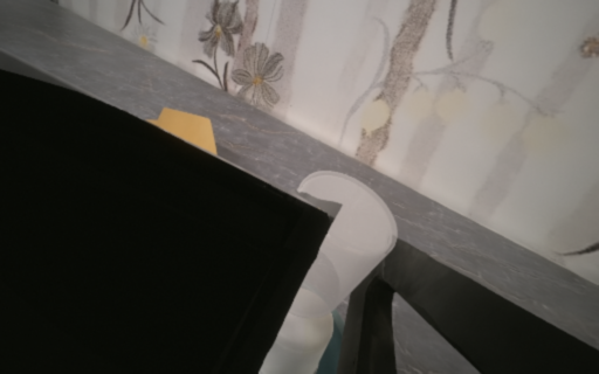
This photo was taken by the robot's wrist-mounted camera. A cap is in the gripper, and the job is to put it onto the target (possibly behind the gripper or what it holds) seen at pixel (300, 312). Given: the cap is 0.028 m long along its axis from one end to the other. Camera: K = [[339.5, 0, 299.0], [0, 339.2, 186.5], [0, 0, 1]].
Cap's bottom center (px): (300, 273)
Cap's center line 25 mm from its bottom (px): (345, 215)
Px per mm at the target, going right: 3.3
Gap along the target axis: 17.7 mm
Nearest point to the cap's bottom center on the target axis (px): (316, 272)
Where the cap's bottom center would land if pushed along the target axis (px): (286, 313)
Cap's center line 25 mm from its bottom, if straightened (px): (327, 201)
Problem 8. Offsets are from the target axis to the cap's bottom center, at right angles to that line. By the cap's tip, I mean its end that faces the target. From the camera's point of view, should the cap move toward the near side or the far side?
Toward the far side.
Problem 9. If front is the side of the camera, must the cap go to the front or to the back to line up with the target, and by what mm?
To the back, 2.7 mm.
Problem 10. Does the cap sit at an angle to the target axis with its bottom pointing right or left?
Left
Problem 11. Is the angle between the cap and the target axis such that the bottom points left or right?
Left
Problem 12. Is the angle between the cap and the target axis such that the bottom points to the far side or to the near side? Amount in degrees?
Far side, 4°
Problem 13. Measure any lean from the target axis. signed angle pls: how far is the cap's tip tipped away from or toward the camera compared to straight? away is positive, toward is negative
+4°
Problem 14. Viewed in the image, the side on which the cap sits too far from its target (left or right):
Left
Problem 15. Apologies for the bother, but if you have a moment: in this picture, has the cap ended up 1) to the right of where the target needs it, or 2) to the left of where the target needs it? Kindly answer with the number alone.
2
